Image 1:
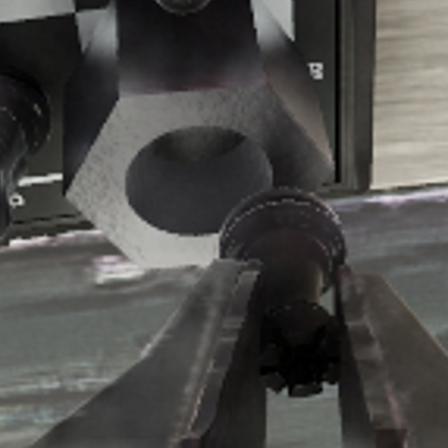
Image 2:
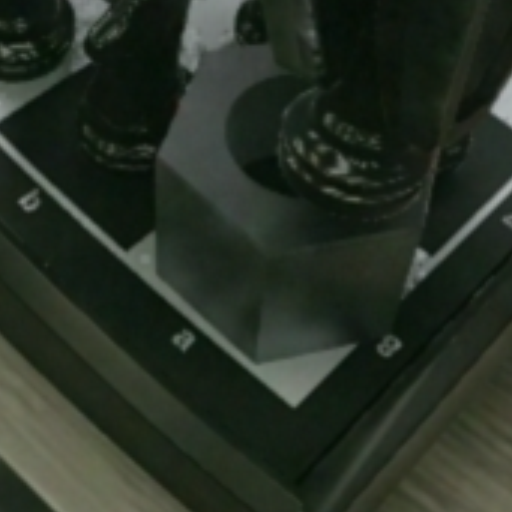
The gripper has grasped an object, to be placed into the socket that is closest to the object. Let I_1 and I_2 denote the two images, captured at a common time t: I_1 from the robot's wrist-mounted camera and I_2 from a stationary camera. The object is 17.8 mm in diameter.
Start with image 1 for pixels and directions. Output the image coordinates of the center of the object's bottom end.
(279, 237)
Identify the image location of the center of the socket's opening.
(198, 183)
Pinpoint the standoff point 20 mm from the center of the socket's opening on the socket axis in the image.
(210, 288)
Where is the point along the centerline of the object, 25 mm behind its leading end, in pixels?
(300, 353)
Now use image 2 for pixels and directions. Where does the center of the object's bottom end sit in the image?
(349, 169)
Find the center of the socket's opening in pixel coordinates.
(307, 133)
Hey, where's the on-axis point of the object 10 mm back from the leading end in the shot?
(371, 101)
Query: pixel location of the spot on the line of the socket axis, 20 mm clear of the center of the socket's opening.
(329, 15)
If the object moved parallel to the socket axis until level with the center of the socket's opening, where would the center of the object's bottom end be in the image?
(340, 206)
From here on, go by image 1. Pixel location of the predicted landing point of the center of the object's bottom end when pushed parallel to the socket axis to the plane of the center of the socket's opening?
(273, 203)
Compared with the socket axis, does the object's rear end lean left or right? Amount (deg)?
0°
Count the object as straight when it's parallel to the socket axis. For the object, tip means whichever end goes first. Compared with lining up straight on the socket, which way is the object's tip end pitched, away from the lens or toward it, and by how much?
Away from the lens, 11°
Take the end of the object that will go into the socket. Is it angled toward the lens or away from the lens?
Away from the lens
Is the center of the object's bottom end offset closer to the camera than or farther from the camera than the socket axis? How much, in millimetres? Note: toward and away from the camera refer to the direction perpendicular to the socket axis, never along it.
Farther, 6 mm
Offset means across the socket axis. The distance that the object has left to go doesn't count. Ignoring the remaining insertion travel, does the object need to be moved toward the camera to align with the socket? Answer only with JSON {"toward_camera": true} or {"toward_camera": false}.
{"toward_camera": true}
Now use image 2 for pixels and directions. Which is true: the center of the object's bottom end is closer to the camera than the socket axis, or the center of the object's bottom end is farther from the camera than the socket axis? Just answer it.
Closer
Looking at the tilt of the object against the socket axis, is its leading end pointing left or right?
Left
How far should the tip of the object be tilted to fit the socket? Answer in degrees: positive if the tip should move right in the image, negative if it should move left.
+5°
